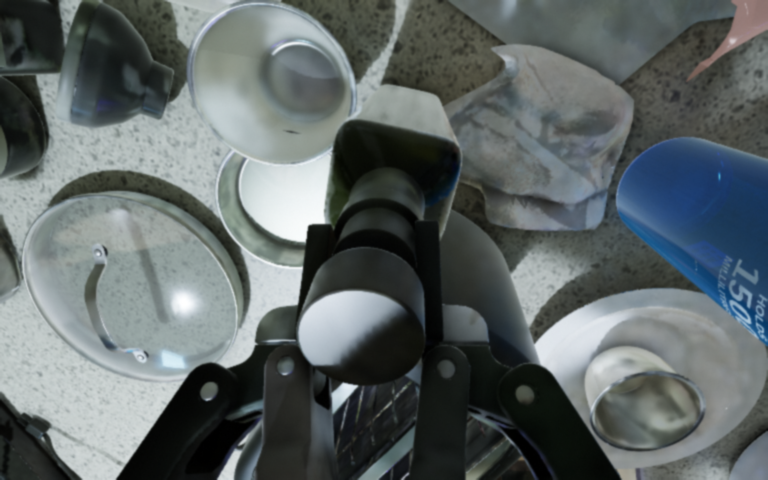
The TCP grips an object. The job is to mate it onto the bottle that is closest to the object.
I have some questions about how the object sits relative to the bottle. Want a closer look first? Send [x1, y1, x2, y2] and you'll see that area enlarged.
[270, 180, 460, 370]
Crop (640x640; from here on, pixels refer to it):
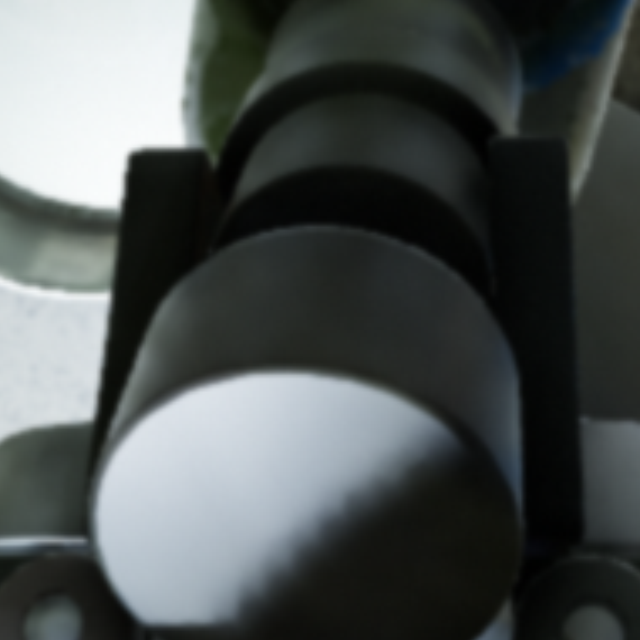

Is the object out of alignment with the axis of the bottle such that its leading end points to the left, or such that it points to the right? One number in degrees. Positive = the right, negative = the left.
-1
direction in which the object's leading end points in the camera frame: [0.07, -0.49, 0.87]
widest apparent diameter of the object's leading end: 369 px
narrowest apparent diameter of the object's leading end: 297 px

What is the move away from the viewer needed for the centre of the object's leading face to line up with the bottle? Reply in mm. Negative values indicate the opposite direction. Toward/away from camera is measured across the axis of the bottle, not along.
-3

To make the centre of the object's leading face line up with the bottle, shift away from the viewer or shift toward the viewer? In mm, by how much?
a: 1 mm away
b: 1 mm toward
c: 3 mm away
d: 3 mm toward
d

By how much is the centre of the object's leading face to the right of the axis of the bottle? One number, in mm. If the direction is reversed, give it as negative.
0
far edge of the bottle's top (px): (322, 421)
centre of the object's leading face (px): (330, 380)
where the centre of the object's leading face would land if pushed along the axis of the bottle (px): (340, 335)
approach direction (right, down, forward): [0.08, -0.41, 0.91]

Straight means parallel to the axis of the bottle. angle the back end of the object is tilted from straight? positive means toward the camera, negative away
-4°

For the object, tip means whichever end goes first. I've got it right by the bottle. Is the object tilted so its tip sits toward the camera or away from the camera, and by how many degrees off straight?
Tip toward the camera, 4°
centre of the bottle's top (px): (348, 300)
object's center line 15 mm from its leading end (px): (309, 505)
